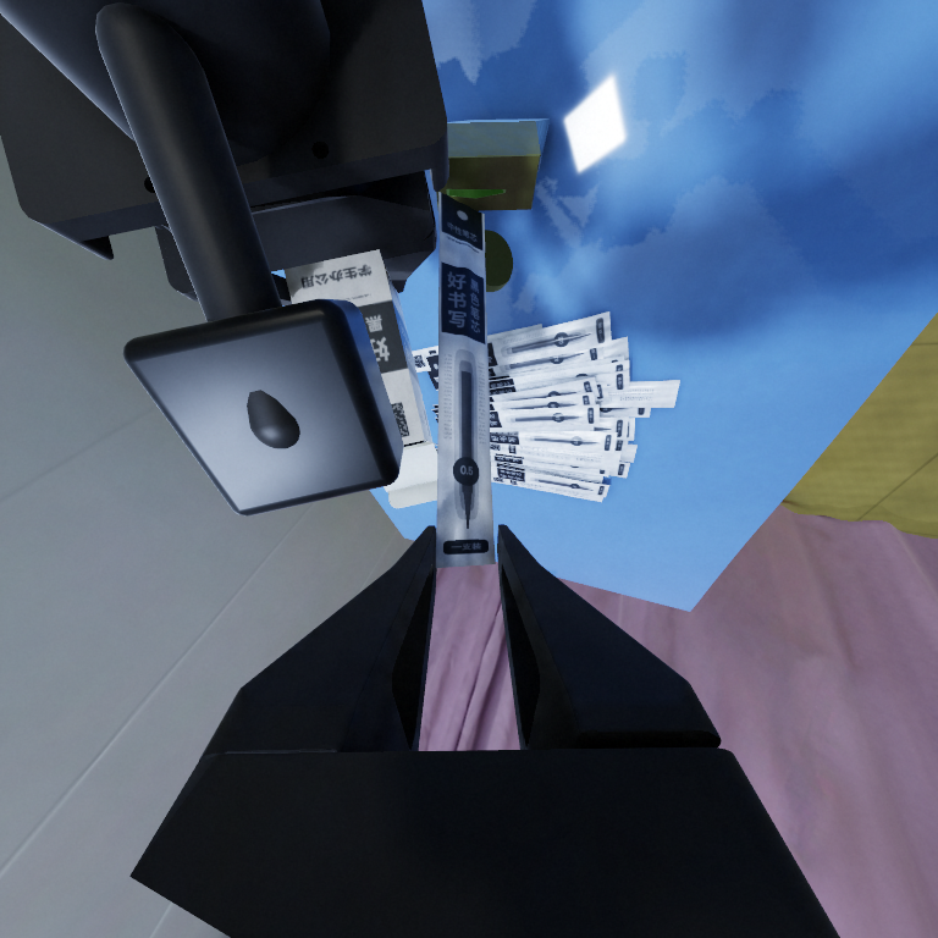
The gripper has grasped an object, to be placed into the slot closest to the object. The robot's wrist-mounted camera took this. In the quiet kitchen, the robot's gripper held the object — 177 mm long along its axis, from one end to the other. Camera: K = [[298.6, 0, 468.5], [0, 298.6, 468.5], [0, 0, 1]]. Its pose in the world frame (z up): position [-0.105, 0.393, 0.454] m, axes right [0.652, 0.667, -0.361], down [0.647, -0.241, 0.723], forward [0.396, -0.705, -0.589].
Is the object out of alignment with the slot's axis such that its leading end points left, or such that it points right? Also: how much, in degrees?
right, 1°
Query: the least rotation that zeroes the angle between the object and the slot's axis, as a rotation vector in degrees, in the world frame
[-4, -4, 2]
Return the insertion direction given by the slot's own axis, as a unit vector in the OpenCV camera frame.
[-0.02, -0.95, 0.31]
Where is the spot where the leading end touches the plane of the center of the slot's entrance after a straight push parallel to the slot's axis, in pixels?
(462, 194)
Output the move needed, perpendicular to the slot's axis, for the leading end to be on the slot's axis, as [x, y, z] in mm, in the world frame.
[4.6, 5.0, -2.7]
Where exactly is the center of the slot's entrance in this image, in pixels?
(476, 193)
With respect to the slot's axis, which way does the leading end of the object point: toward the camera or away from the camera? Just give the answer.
toward
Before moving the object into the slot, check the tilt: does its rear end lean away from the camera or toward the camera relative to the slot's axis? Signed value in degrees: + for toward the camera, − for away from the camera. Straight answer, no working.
-6
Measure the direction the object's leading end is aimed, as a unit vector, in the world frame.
[-0.56, 0.08, -0.82]
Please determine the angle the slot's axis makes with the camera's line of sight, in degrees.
30°
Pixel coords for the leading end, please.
(462, 203)
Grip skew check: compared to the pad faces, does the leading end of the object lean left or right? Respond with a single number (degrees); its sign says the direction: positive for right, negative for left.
0
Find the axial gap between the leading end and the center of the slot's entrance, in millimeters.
7 mm
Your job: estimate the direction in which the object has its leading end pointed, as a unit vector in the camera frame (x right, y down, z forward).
[-0.01, -0.98, 0.21]
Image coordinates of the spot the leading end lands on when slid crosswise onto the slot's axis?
(476, 202)
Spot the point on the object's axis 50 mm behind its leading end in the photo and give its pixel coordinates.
(463, 286)
